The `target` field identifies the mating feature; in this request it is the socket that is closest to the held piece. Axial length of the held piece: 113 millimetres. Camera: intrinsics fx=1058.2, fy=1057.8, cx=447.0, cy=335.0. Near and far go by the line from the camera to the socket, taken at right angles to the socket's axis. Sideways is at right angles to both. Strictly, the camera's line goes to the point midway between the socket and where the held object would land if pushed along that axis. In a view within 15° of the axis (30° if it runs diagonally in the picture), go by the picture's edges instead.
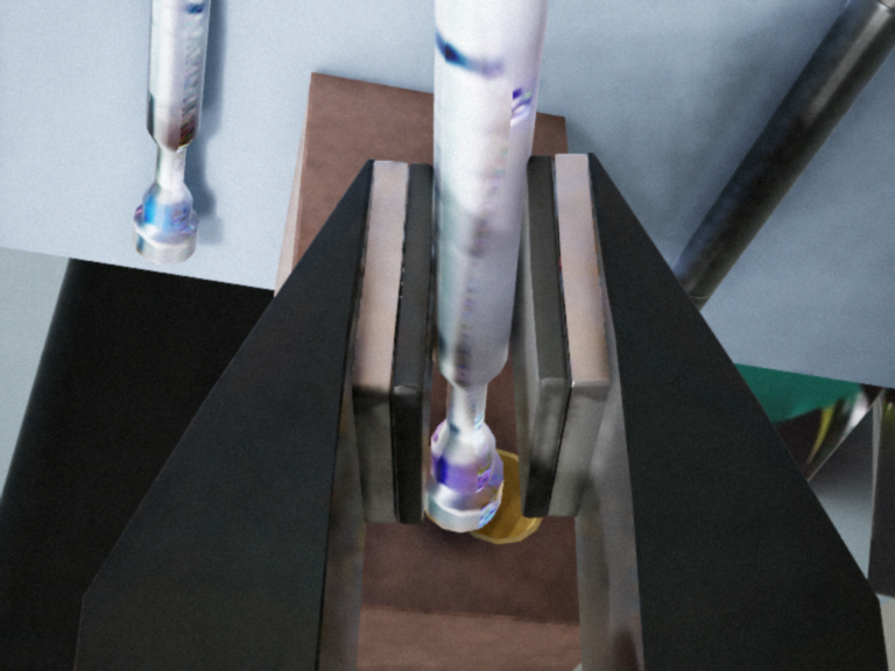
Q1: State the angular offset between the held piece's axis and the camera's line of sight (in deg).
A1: 25
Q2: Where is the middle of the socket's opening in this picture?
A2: (495, 494)
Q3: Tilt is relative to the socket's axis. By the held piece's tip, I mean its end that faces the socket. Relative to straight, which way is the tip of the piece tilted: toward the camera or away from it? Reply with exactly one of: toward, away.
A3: away
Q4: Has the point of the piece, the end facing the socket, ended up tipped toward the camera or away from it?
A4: Away from it
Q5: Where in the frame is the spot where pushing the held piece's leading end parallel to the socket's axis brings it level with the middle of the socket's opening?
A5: (452, 508)
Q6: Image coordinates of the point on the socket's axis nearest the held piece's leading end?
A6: (503, 480)
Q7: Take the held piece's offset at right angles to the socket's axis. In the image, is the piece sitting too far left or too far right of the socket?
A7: Left
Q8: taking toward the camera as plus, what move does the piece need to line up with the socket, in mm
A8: -5 mm
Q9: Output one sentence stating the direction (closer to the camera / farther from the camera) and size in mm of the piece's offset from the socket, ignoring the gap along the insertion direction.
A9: The piece is 5 mm closer to the camera.
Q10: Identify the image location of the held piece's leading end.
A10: (460, 494)
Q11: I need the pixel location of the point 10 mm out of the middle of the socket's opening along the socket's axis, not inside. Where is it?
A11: (516, 459)
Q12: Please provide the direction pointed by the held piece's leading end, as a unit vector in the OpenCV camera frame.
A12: [-0.01, 0.55, 0.83]
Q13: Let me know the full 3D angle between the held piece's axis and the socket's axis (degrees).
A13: 13
